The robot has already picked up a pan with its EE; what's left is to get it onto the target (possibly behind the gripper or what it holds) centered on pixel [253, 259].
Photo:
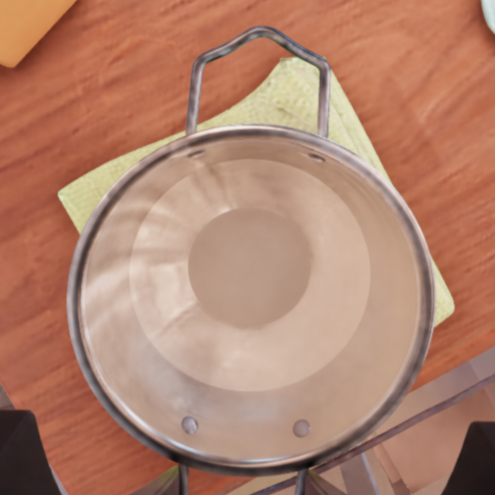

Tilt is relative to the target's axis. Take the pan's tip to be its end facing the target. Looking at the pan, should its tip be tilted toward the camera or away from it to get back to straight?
away
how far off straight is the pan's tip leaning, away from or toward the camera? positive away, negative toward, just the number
-3°
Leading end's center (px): (250, 266)
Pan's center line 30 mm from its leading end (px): (253, 309)
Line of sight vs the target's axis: 18 deg
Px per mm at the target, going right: 2.9
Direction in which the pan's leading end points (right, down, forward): [-0.01, -0.11, 0.99]
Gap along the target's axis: 5.0 mm
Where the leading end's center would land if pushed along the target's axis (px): (250, 261)
